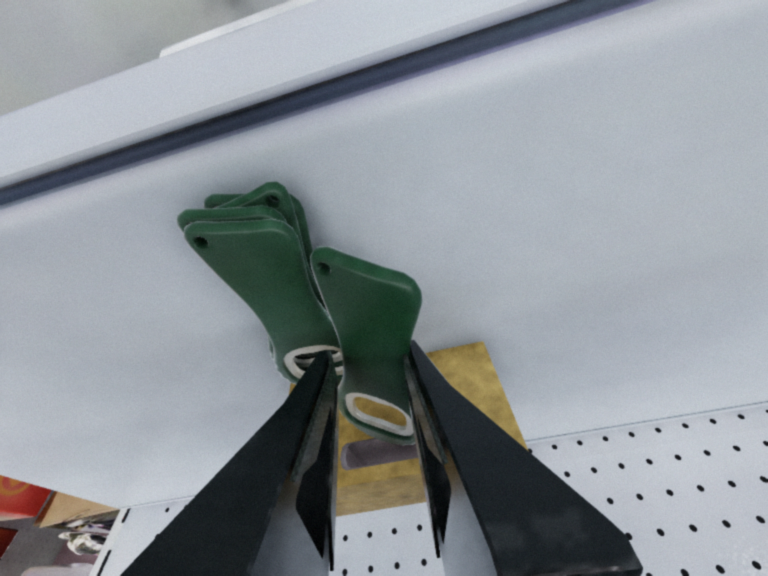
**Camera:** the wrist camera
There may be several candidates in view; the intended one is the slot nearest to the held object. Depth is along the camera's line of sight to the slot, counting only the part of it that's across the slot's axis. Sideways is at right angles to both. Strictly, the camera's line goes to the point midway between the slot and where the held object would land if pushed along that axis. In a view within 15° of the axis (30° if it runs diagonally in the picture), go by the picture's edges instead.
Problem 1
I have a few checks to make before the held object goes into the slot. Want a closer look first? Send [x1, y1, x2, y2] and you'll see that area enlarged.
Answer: [160, 150, 480, 470]
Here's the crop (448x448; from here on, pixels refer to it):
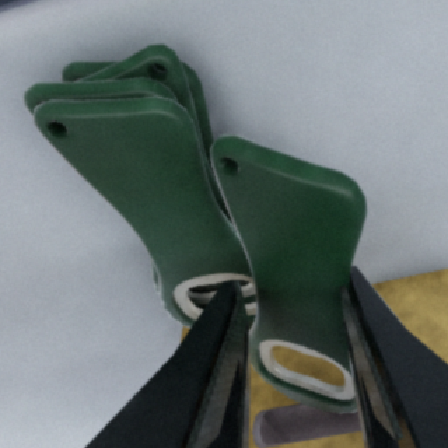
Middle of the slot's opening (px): (326, 417)
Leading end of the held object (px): (312, 401)
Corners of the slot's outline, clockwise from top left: (260, 412), (391, 388), (398, 422), (260, 446)
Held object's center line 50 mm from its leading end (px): (300, 317)
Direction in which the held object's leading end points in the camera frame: [0.07, 0.79, 0.61]
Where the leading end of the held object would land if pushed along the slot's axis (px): (316, 410)
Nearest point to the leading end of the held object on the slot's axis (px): (321, 408)
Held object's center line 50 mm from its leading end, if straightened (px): (272, 333)

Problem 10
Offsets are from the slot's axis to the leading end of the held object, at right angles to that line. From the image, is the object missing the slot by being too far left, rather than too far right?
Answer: Yes

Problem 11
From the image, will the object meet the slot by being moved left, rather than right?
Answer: No

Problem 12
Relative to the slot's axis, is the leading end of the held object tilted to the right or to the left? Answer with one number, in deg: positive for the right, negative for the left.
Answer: -11

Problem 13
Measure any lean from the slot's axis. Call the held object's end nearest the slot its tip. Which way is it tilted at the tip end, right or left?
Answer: left

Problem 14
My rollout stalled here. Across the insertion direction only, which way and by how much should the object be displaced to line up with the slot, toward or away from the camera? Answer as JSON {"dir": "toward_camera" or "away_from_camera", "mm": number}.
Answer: {"dir": "toward_camera", "mm": 4}

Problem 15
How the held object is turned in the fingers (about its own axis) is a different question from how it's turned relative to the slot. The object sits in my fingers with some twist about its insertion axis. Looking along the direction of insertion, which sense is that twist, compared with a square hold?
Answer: Clockwise

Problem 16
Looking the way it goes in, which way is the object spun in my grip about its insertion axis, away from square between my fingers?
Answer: Clockwise

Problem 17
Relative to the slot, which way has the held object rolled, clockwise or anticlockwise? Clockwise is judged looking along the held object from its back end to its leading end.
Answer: Clockwise

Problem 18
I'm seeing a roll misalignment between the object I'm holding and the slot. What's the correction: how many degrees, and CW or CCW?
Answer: 25° CCW
